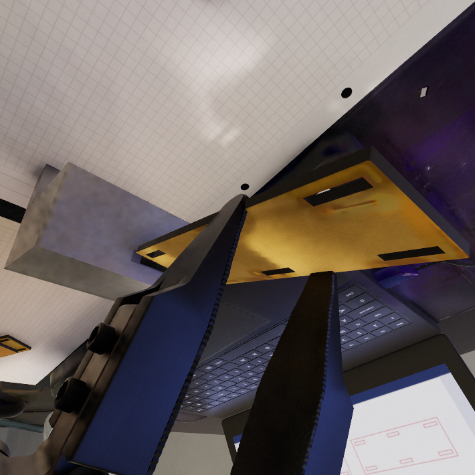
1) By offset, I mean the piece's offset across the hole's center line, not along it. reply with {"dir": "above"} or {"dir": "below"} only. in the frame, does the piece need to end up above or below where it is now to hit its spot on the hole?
{"dir": "below"}

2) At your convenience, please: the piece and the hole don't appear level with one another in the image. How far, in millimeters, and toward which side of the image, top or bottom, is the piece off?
Toward the top, 2.4 mm

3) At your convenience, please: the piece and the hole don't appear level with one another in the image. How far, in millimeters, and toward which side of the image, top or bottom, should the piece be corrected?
Toward the bottom, 2.4 mm

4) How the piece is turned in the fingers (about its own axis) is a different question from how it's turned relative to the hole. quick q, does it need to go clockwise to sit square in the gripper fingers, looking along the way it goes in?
yes

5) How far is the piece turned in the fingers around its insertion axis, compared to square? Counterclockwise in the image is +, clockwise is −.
5°

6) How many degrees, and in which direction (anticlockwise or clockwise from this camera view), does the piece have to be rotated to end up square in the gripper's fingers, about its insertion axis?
5°, clockwise

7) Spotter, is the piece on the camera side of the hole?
Yes

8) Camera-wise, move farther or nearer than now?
Farther

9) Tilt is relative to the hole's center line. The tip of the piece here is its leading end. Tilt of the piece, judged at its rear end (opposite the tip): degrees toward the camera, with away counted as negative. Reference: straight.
7°

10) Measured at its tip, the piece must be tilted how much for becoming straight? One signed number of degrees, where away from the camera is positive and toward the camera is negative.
-7°

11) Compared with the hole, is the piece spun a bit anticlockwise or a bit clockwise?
clockwise

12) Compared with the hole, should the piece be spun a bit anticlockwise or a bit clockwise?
anticlockwise
